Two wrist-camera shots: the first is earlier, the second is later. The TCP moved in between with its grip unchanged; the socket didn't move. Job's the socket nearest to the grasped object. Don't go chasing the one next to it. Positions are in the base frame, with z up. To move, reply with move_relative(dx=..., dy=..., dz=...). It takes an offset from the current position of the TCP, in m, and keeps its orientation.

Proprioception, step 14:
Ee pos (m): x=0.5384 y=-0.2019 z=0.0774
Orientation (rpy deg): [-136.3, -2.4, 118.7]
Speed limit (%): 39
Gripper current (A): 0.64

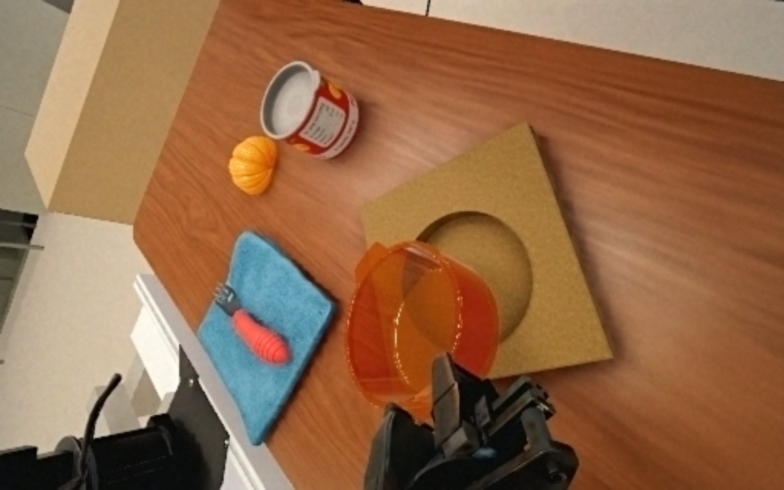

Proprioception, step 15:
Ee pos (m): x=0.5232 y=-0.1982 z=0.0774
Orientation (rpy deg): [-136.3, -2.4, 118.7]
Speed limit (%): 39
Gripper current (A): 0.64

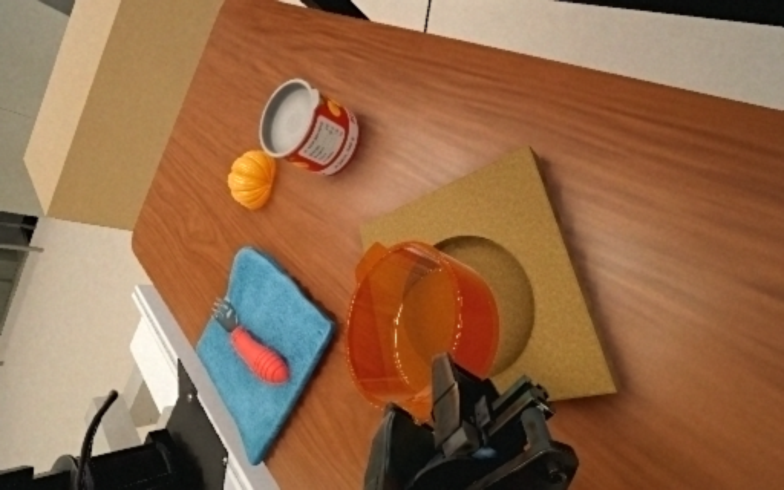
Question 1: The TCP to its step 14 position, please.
move_relative(dx=0.0152, dy=-0.0037, dz=0.0000)
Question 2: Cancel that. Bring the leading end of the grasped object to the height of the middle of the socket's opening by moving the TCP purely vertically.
move_relative(dx=0.0000, dy=0.0000, dz=-0.0131)
